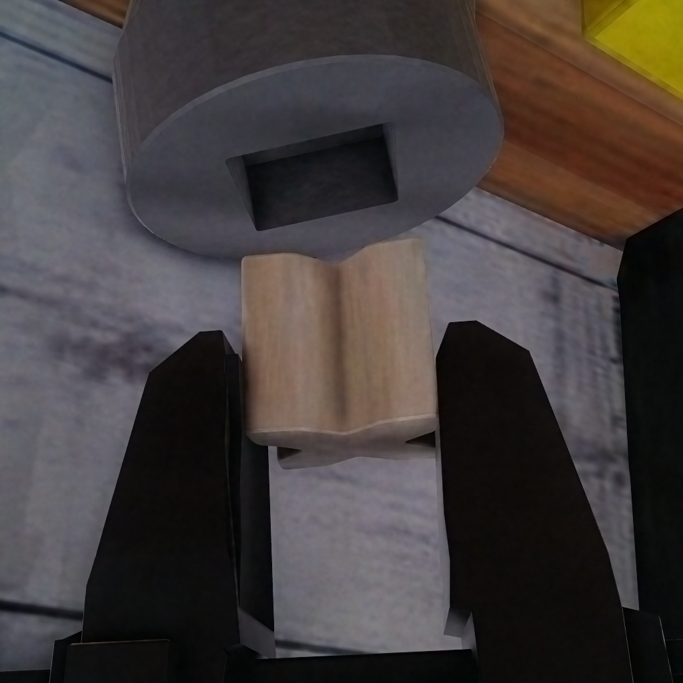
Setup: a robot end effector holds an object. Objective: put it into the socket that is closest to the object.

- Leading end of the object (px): (343, 282)
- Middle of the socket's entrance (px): (319, 181)
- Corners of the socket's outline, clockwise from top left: (223, 158), (395, 120), (399, 201), (256, 231)
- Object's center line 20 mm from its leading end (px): (350, 415)
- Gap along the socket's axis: 27 mm
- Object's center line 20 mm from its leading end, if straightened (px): (369, 414)
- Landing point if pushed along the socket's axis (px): (311, 126)
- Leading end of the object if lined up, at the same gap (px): (347, 321)

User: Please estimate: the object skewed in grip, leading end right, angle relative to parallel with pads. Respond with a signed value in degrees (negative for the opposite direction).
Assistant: 0

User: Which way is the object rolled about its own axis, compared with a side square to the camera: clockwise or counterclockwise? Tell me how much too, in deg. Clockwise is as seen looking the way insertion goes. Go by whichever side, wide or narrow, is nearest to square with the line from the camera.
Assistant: Counterclockwise, 7°

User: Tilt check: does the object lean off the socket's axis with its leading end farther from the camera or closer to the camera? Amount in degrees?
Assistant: Farther, 3°

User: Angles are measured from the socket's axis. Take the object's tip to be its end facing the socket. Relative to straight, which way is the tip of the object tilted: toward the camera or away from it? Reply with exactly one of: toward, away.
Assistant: away

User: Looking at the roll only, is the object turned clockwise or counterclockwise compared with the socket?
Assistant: Counterclockwise

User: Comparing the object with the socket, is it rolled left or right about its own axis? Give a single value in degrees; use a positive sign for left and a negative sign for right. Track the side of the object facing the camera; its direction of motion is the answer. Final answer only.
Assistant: +3

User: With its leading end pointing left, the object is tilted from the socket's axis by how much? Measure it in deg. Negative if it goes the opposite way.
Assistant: -8

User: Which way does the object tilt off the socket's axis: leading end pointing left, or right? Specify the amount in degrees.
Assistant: Right, 8°

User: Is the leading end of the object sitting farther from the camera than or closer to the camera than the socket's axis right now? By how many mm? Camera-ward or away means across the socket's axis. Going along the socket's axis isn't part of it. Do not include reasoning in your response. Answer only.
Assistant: Closer, 18 mm

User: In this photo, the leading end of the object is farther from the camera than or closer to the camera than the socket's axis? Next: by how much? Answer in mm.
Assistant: Closer, 18 mm
